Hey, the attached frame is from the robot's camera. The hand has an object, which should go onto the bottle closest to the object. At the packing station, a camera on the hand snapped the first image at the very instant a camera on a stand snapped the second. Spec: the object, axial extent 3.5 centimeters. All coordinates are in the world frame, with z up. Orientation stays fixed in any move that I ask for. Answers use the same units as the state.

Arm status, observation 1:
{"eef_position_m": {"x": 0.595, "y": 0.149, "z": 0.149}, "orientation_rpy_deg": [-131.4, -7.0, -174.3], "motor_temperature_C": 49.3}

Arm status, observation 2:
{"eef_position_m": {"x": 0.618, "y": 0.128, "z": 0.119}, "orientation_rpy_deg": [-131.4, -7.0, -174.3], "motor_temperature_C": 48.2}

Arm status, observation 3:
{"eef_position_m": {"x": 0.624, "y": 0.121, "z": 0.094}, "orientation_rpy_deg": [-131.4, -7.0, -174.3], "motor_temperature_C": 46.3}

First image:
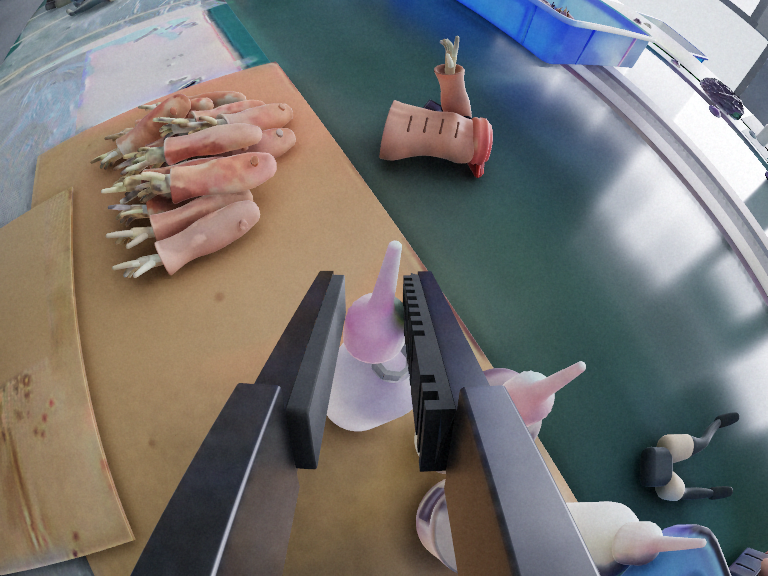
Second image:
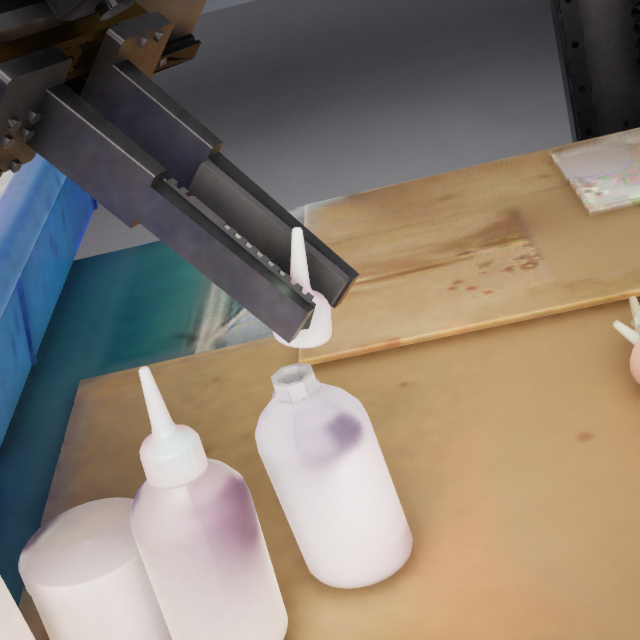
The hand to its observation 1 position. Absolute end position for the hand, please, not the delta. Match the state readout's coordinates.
{"x": 0.595, "y": 0.149, "z": 0.149}

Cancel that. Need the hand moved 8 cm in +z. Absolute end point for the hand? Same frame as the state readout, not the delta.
{"x": 0.624, "y": 0.121, "z": 0.174}
